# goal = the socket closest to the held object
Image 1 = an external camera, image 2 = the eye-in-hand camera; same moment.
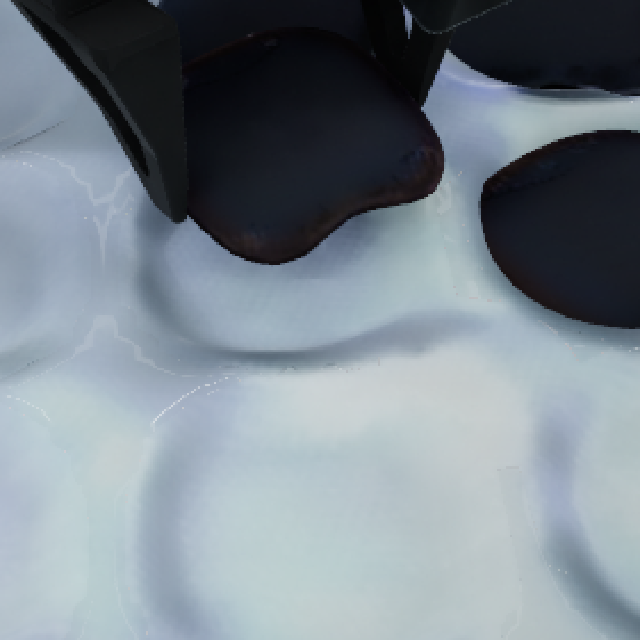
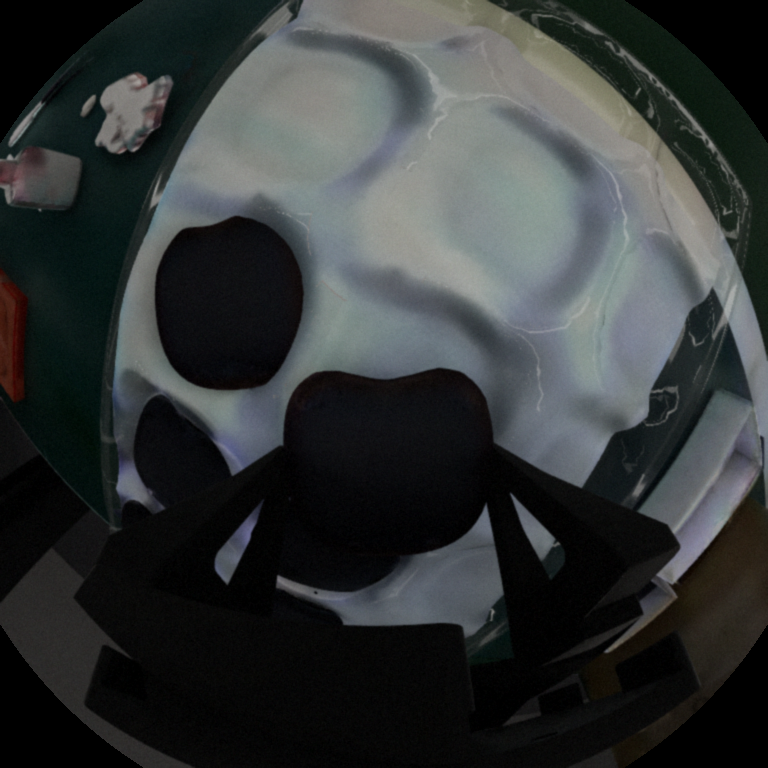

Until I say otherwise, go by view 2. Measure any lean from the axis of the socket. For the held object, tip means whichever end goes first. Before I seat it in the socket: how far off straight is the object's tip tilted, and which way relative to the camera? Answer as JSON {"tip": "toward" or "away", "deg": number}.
{"tip": "away", "deg": 9}
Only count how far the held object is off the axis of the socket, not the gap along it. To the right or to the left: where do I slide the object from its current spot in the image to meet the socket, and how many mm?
To the right, 17.3 mm
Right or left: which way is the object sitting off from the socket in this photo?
left
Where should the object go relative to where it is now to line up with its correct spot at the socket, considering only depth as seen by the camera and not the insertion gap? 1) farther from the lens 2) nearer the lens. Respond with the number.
2
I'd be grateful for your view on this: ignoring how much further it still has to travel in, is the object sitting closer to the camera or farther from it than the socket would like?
farther
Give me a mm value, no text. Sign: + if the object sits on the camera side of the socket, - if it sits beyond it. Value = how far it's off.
-9.1
